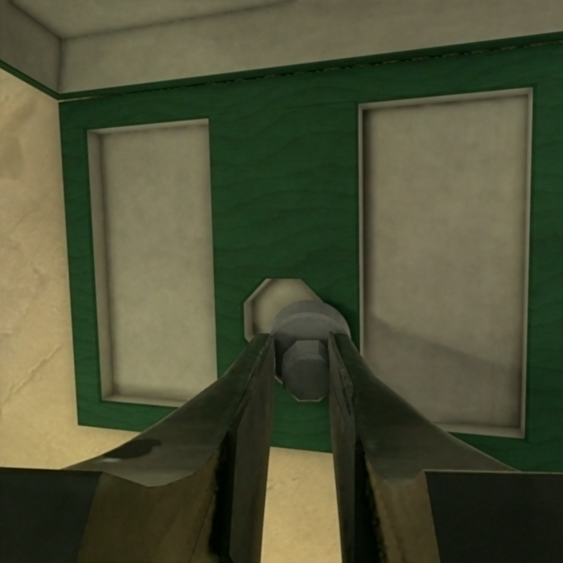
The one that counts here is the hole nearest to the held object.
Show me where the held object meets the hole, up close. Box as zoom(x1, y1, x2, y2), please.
zoom(210, 220, 460, 470)
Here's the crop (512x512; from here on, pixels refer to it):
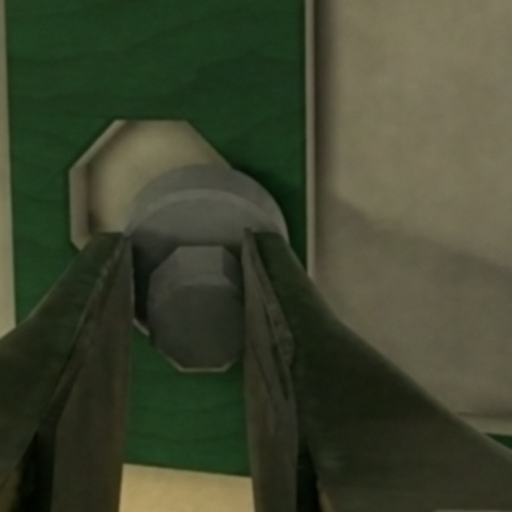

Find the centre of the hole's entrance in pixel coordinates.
(150, 209)

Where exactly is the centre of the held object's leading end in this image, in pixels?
(202, 241)

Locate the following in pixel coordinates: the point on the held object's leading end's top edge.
(203, 161)

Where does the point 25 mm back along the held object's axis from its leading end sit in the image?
(201, 316)

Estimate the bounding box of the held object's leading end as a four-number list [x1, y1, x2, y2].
[119, 162, 286, 316]

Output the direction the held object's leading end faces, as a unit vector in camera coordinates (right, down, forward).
[0.06, -0.30, 0.95]

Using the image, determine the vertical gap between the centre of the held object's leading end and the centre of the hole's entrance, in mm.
6.7 mm

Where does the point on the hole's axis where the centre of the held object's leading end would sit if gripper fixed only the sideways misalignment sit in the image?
(138, 216)

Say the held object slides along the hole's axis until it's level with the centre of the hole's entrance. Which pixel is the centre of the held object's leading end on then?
(213, 232)

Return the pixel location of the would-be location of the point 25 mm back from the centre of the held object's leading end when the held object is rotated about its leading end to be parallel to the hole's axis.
(155, 278)

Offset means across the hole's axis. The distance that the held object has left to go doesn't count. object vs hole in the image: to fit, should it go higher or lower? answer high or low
high

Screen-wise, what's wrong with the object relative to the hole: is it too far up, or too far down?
It's too far down on the screen.

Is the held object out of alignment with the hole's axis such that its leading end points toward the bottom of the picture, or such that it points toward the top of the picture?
up

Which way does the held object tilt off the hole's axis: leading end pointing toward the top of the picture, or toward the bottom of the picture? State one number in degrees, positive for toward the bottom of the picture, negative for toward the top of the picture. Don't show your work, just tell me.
-11

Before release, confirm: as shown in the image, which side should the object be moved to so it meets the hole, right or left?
Left

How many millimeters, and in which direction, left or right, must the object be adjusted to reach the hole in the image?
10.5 mm, left

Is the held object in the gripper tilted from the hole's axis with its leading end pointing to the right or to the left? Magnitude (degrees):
left, 14°

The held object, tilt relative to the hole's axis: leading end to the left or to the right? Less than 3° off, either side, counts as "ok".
left

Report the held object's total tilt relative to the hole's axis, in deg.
18°
